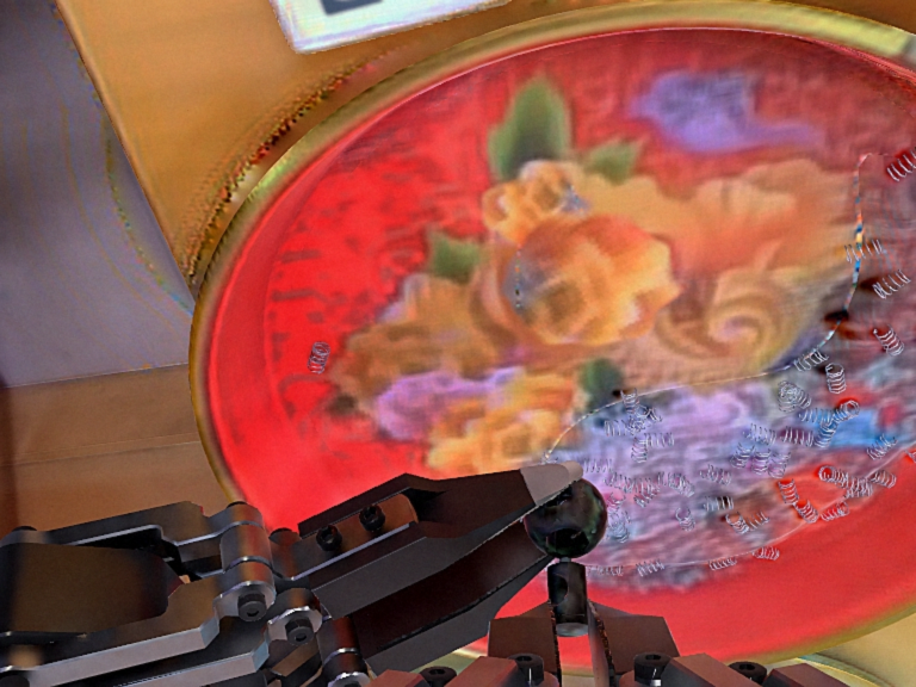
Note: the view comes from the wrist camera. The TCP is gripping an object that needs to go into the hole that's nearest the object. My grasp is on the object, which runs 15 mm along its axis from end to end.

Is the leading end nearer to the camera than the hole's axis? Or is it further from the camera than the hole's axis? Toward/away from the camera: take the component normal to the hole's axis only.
further
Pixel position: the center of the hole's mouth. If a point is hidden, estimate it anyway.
[567, 542]
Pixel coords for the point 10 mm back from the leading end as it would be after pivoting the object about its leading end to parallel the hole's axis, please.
[567, 599]
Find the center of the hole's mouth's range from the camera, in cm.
23.4 cm
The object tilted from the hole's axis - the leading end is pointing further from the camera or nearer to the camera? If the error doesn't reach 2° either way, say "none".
nearer
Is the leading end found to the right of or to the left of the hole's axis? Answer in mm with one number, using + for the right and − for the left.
-0.5
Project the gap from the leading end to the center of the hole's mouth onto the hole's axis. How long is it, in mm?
2.0 mm
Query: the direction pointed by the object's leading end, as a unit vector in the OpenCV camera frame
[0.00, -0.84, 0.55]
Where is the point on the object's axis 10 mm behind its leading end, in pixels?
[568, 605]
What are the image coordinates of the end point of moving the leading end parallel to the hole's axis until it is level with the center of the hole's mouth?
[565, 552]
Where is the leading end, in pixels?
[565, 559]
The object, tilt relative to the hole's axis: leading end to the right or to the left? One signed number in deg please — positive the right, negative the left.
0
